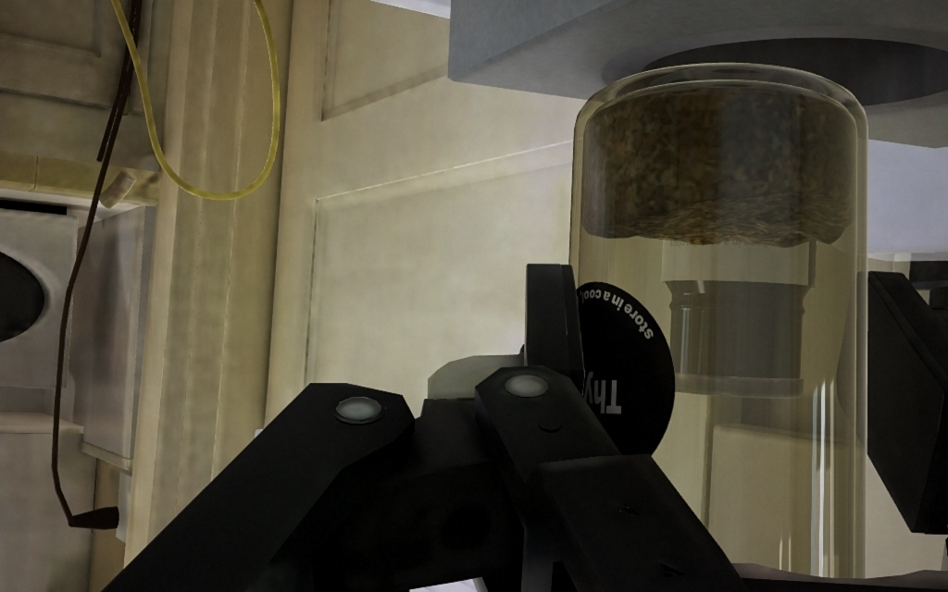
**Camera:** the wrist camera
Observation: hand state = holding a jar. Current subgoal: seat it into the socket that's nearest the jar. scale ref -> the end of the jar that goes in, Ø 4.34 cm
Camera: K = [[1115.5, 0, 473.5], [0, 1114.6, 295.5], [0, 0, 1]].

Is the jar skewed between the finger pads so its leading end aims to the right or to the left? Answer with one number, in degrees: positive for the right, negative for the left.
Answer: 1
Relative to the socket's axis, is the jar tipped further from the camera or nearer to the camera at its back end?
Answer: Nearer
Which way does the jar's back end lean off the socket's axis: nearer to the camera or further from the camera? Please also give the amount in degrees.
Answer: Nearer, 6°
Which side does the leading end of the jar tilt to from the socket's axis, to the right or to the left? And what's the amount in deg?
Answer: Left, 1°
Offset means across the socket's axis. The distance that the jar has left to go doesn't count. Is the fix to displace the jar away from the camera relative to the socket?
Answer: No
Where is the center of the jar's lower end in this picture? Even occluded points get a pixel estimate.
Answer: (717, 101)
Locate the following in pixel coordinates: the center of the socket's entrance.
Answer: (799, 78)
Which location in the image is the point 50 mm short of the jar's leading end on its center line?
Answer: (710, 432)
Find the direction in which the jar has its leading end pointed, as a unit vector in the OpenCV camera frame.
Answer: [0.05, -0.99, 0.13]
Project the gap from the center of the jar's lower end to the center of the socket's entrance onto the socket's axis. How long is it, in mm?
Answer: 2.9 mm
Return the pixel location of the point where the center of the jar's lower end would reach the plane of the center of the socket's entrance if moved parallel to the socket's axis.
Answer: (718, 82)
